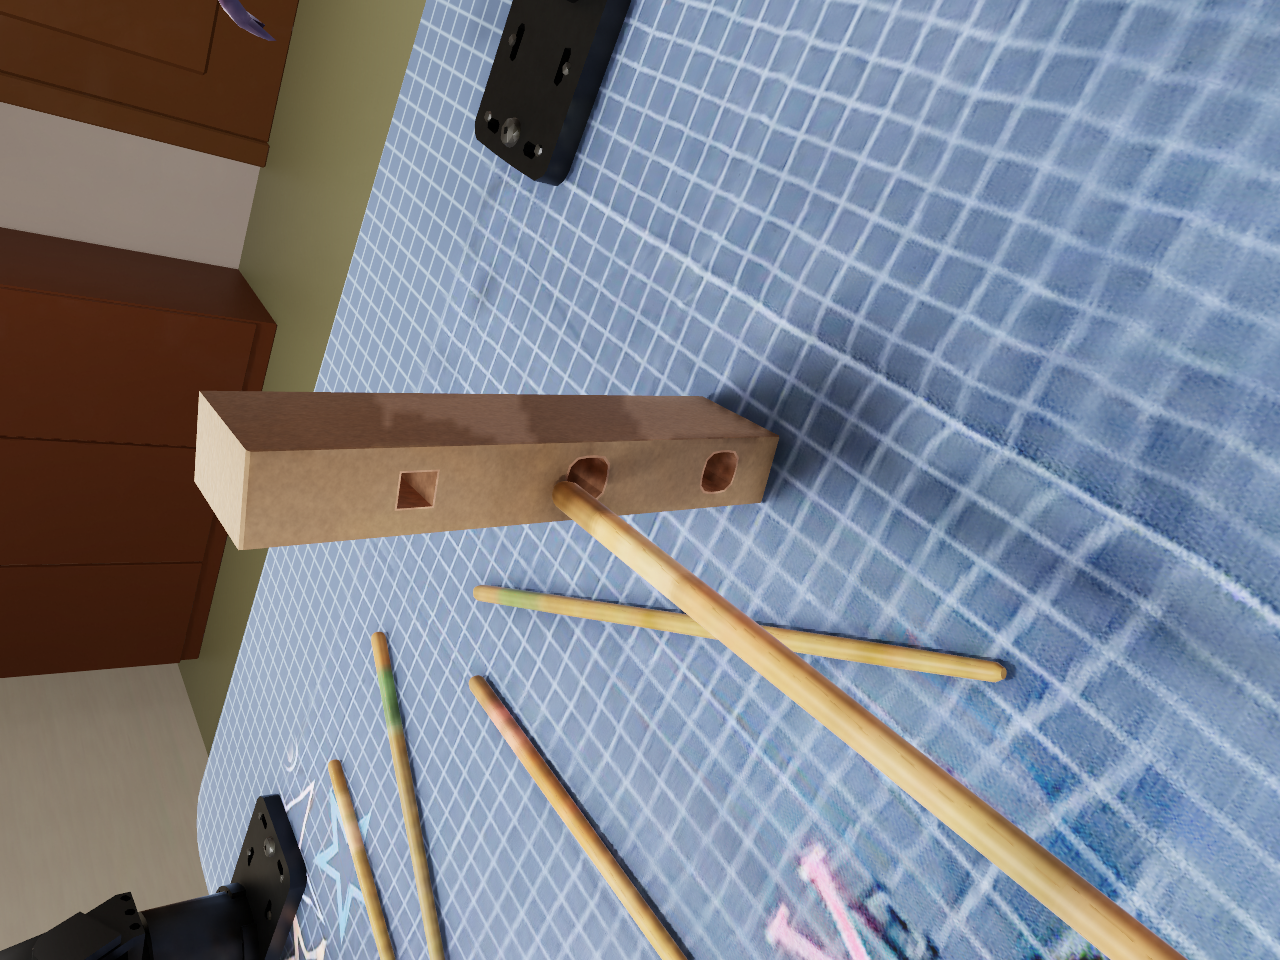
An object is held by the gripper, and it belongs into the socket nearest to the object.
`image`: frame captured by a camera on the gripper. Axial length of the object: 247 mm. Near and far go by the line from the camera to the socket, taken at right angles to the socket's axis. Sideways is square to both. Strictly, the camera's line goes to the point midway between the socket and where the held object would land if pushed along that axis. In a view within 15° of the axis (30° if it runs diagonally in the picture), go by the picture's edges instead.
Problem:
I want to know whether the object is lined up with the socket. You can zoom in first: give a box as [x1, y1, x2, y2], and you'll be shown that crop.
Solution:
[490, 410, 640, 560]
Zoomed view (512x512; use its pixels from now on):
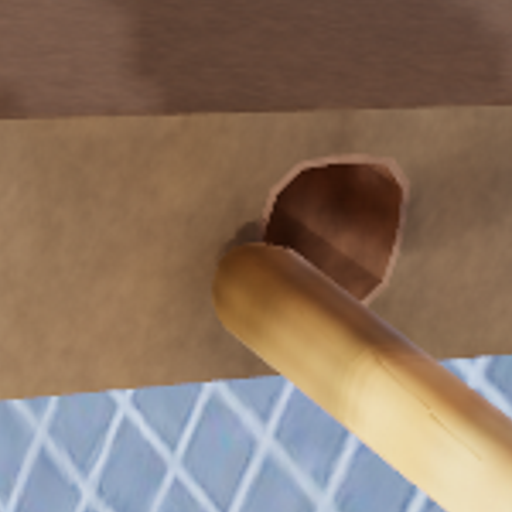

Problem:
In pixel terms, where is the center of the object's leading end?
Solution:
(239, 273)

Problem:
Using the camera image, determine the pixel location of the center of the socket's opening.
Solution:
(330, 238)

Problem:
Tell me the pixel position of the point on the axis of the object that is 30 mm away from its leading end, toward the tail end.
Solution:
(460, 449)

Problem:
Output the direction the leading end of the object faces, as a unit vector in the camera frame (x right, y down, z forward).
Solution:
[-0.57, -0.40, 0.72]

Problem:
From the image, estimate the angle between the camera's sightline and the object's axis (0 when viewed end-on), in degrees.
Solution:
41°

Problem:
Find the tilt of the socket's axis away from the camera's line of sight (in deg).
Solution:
42°

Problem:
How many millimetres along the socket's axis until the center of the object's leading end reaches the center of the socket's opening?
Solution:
1.0 mm

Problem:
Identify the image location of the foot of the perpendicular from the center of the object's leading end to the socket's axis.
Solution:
(337, 243)

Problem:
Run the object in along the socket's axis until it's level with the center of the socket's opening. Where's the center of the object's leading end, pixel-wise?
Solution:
(232, 268)

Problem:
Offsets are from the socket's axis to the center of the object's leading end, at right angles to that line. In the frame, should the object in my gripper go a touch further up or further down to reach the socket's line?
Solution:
up

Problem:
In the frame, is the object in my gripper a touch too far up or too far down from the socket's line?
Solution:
down

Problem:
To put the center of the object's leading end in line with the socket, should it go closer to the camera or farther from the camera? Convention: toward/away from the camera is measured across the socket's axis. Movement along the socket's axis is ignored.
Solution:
farther

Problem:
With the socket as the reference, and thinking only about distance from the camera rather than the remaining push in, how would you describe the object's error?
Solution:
Closer to the camera than the target
